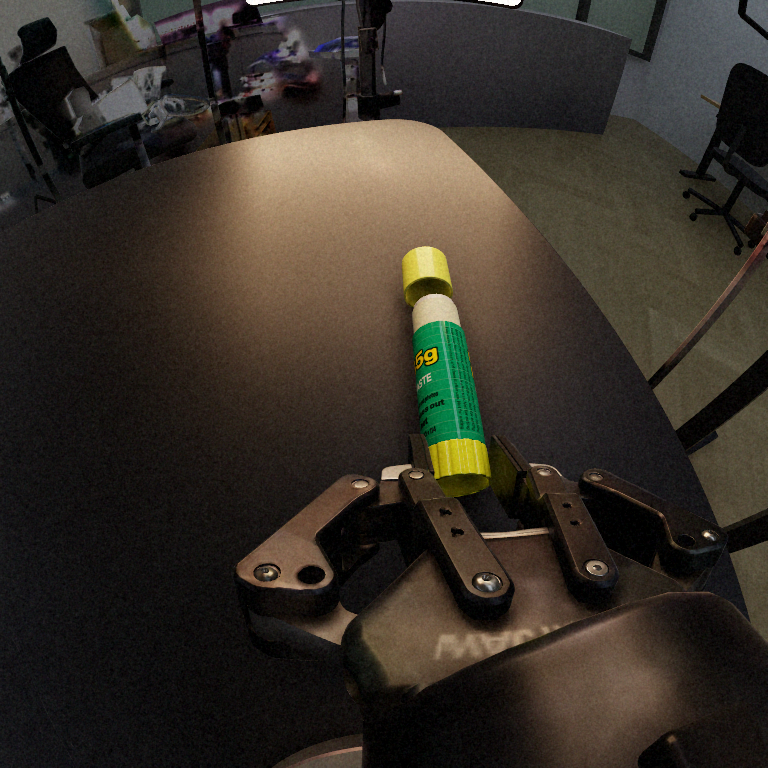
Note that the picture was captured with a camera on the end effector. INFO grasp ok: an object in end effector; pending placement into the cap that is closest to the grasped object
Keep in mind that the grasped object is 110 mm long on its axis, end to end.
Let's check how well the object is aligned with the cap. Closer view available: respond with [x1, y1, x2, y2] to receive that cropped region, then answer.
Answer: [280, 240, 530, 490]
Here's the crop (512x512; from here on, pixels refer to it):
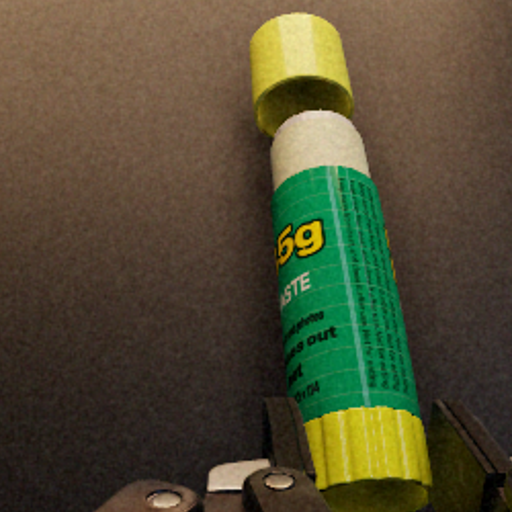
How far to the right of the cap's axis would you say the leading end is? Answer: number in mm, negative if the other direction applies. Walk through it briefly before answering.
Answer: Leading end at x=315, y=140, cap at x=304, y=112
Gap along the axis ≈ 9.8 mm
Pushed straight in, it lands at x=311, y=116
Its miss has a component of 7.2 px to the right
Scale that way ≈ 3.35 px/mm
Offset = 7.2 / 3.35 = 2.1 mm
So: 2.1
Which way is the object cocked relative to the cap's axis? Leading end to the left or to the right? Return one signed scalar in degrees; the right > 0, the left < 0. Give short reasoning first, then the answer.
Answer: Leading end at x=315, y=140
50 mm back along its center line: x=336, y=278
If it were straight, that would be at x=333, y=285
The difference has a component of 3.5 px to the right
At about 3.93 px/mm, that's 3.5 / 3.93 = 0.9 mm
Its back end leans asin(0.9 / 50) = 1° that way, so its leading end points to the left
So: -1
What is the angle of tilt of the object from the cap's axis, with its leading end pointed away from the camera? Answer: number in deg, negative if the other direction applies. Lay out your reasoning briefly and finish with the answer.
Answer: If it were straight, the object would be seen about 48° from end-on
It's seen about 44° from end-on
Its back end leans 48 - 44 = 4° nearer to the camera, so its leading end points further from the camera
So: 4
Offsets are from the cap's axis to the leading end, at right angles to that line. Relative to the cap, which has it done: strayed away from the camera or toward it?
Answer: away
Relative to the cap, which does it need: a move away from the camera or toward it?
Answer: toward
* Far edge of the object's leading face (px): x=318, y=169
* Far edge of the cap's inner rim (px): x=308, y=143
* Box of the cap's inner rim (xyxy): [258, 79, 350, 143]
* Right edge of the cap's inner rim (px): x=350, y=106
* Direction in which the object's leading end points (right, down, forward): [-0.03, -0.82, 0.58]
